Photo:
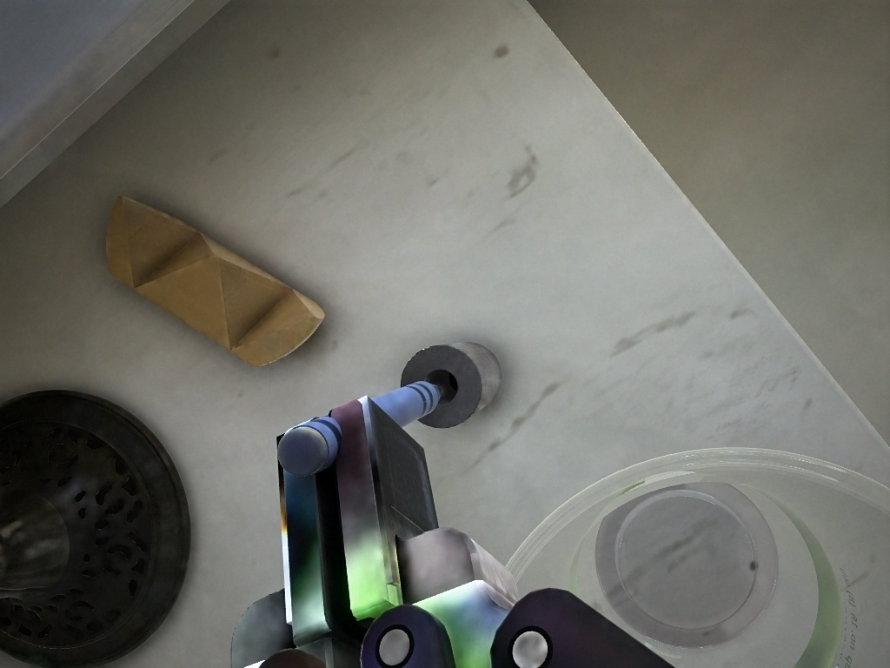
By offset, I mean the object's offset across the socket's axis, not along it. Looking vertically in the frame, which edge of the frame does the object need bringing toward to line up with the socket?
The top edge

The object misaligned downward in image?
Yes

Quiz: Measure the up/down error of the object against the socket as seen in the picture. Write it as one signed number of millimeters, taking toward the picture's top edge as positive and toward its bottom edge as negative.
-0.8 mm

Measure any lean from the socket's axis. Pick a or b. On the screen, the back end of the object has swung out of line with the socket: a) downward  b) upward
a

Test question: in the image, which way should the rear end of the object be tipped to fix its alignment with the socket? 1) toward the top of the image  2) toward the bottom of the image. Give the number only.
1

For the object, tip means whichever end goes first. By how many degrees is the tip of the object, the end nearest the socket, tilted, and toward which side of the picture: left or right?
4° to the right

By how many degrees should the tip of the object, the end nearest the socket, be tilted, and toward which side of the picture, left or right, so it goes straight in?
4° to the left

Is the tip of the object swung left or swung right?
It's swung right.
